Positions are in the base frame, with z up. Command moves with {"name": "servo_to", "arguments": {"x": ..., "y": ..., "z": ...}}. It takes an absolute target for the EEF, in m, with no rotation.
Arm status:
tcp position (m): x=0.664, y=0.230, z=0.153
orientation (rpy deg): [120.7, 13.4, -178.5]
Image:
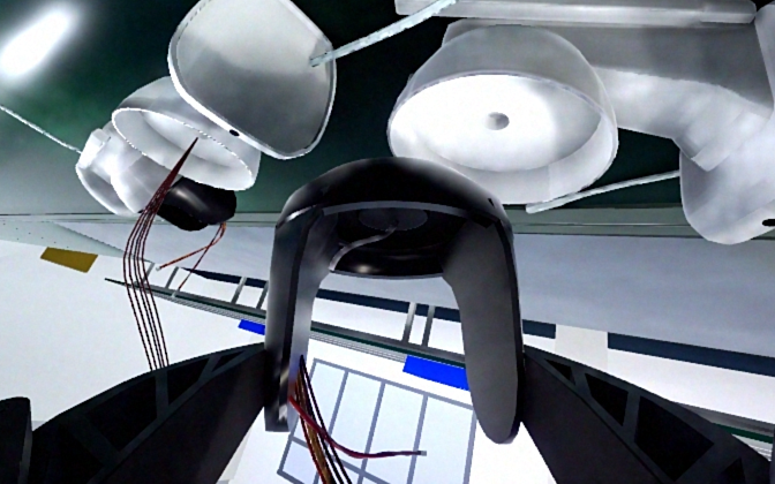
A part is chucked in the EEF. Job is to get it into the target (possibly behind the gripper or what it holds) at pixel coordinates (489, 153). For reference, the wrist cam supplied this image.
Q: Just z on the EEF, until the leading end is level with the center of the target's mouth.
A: {"name": "servo_to", "arguments": {"x": 0.664, "y": 0.230, "z": 0.120}}
